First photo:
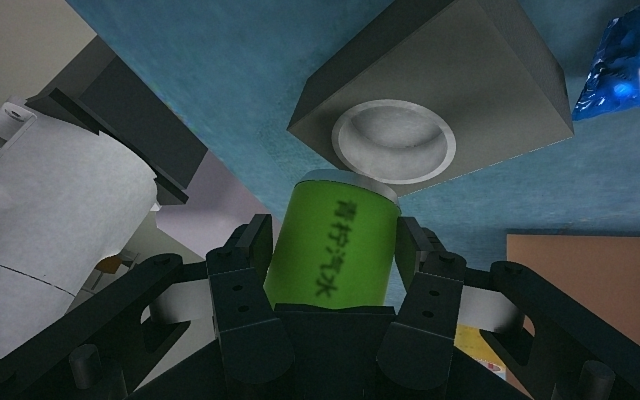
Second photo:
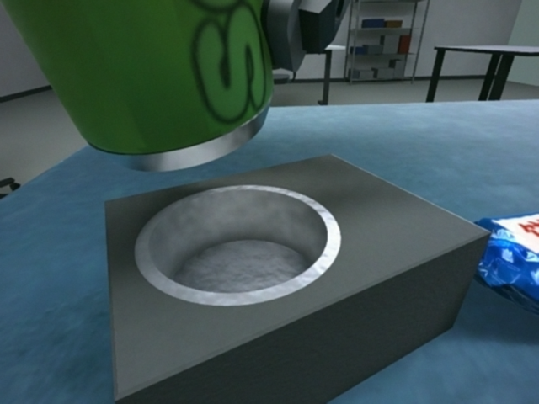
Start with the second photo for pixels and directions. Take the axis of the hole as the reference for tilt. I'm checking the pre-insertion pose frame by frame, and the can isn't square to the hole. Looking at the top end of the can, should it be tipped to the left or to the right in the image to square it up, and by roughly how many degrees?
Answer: To the right, about 9.0°
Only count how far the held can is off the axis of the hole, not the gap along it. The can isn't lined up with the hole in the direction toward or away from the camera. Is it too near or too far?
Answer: Too far
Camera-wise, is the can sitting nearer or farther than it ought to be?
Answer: farther
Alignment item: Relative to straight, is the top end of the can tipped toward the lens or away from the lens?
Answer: The top end is tipped 11.1° toward the lens.
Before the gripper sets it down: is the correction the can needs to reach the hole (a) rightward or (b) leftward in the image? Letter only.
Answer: a
